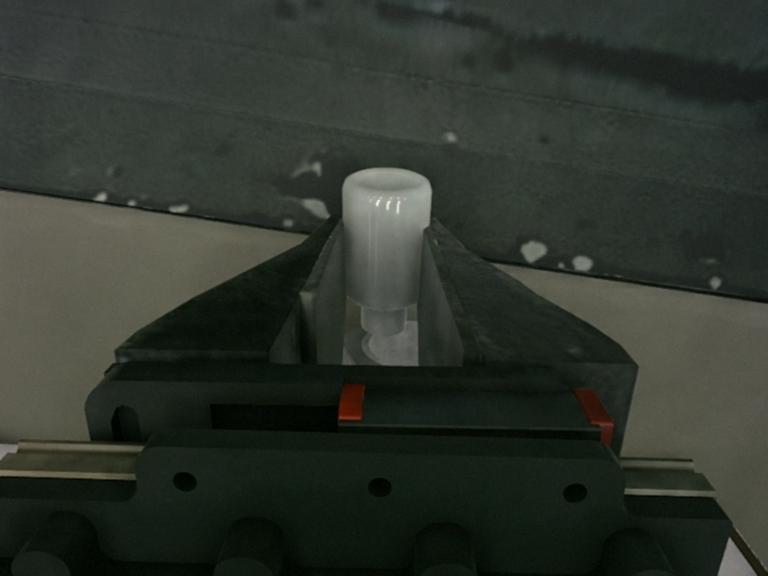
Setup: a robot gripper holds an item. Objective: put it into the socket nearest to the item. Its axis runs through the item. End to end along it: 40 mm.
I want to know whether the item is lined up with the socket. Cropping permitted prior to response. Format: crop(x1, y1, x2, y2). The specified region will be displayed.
crop(240, 130, 530, 420)
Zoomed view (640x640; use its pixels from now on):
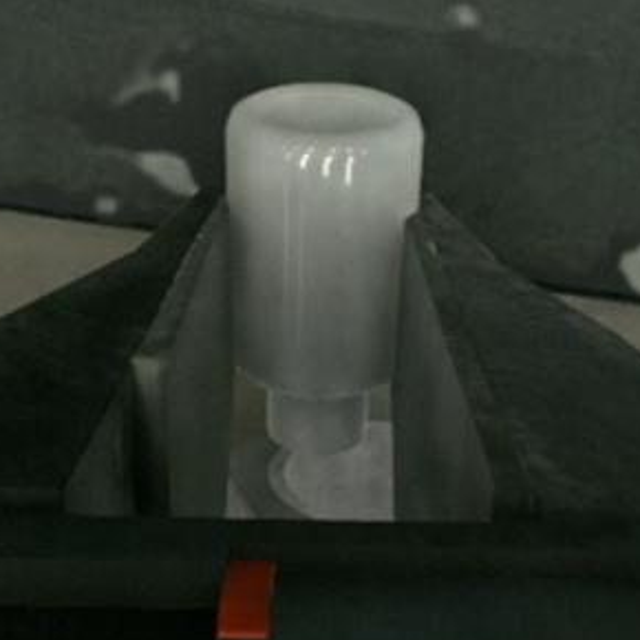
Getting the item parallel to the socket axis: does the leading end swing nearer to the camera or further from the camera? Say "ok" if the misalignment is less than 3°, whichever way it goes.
nearer
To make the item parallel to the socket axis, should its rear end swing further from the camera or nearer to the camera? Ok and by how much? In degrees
further, 6°
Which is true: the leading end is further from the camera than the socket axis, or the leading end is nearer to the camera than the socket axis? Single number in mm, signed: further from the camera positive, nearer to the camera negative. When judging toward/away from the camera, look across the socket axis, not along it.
-2.0
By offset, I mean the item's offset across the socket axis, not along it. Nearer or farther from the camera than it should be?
nearer
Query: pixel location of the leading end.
x=317, y=427
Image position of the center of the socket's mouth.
x=382, y=472
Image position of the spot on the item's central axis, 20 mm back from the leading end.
x=321, y=279
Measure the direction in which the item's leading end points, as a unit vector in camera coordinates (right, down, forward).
[-0.02, 0.87, 0.50]
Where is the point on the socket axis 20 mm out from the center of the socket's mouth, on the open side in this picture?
x=388, y=323
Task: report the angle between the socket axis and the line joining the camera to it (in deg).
61°
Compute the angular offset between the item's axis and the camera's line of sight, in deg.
57°
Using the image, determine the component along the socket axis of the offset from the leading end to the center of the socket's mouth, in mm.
7.0 mm
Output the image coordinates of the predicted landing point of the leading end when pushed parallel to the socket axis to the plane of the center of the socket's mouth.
x=316, y=478
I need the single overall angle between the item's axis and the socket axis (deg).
6°
